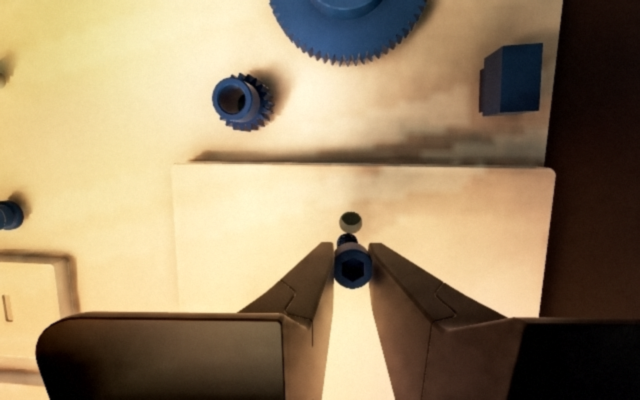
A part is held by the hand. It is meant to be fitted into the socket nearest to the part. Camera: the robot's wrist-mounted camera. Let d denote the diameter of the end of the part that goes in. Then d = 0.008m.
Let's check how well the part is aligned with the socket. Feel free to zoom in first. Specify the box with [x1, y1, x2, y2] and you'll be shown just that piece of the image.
[280, 190, 380, 290]
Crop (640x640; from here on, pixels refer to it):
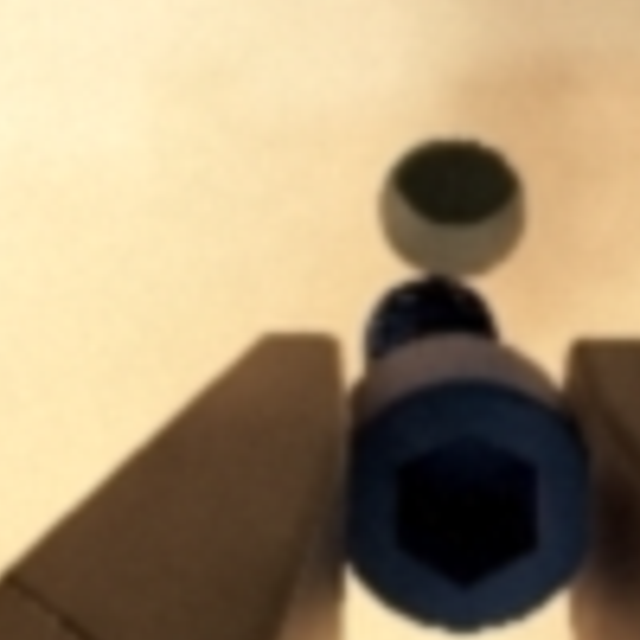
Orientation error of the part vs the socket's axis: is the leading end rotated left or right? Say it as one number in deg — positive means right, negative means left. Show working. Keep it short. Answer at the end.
Leading end at (430, 339)
20 mm back along its center line: (453, 451)
If it were straight, that would be at (418, 452)
The difference has a component of 34.7 px right
At about 19.87 px/mm, that's 34.7 / 19.87 = 1.7 mm
Its back end leans asin(1.7 / 20) = 5° that way, so its leading end points left
Final answer: -5
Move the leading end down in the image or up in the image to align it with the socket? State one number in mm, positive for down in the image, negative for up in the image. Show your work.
Leading end at (430, 339), socket at (452, 208)
Gap along the axis ≈ 7.7 mm
Pushed straight in, it lands at (433, 305)
Its miss has a component of 96.7 px down in the image
Scale that way ≈ 15.5 px/mm
Offset = 96.7 / 15.5 = 6.2 mm
Final answer: -6.2
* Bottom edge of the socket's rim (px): (451, 279)
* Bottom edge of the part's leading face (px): (429, 405)
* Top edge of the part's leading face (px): (430, 273)
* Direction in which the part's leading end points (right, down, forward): [0.02, -0.16, 0.99]
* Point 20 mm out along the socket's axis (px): (446, 293)
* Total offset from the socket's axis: 6.3 mm
